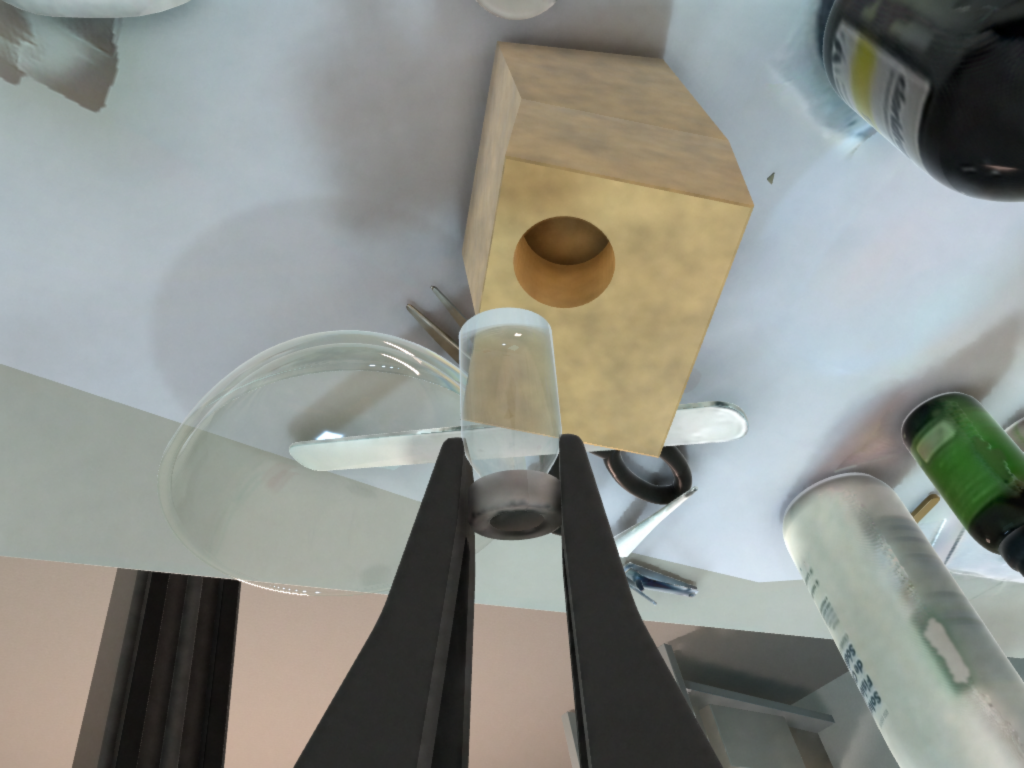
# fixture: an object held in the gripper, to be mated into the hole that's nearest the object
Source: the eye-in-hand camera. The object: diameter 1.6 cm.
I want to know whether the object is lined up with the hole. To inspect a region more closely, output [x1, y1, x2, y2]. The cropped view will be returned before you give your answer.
[250, 30, 880, 660]
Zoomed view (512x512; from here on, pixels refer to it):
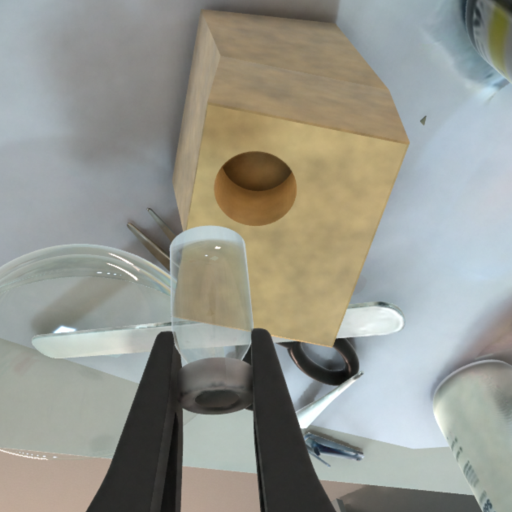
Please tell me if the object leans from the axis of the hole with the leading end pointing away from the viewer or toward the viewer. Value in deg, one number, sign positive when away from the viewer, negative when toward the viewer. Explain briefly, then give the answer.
Leading end at (207, 249)
30 mm back along its center line: (215, 379)
If it were straight, that would be at (190, 341)
The difference has a component of 43.4 px away from the viewer
At about 4.12 px/mm, that's 43.4 / 4.12 = 10.5 mm
Its rear end leans asin(10.5 / 30) = 20° that way, so its leading end points toward the viewer
=> -20
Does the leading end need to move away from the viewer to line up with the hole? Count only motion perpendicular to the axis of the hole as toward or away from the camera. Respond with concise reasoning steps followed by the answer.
Leading end at (207, 249), hole at (255, 190)
Gap along the axis ≈ 36.8 mm
Pushed straight in, it lands at (221, 173)
Its miss has a component of 12.5 px toward the viewer
Scale that way ≈ 3.5 px/mm
Offset = 12.5 / 3.5 = 3.6 mm
=> Yes
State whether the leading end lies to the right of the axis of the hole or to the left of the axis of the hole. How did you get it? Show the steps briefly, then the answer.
Leading end at (207, 249), hole at (255, 190)
Gap along the axis ≈ 36.8 mm
Pushed straight in, it lands at (221, 173)
Its miss has a component of 35.3 px to the left
Scale that way ≈ 3.86 px/mm
Offset = 35.3 / 3.86 = 9.1 mm
=> Left
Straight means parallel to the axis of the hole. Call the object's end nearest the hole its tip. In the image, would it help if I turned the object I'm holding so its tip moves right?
Yes
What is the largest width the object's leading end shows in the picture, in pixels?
76
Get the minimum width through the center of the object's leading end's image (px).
45
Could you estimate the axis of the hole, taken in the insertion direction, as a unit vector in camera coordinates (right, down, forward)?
[0.09, -0.58, 0.81]
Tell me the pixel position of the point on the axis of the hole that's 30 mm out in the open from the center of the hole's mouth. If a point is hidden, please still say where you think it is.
(249, 251)
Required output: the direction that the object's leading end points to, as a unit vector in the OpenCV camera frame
[-0.05, -0.84, 0.54]
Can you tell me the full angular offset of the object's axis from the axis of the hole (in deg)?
23
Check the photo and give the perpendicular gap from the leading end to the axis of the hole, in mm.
9.8
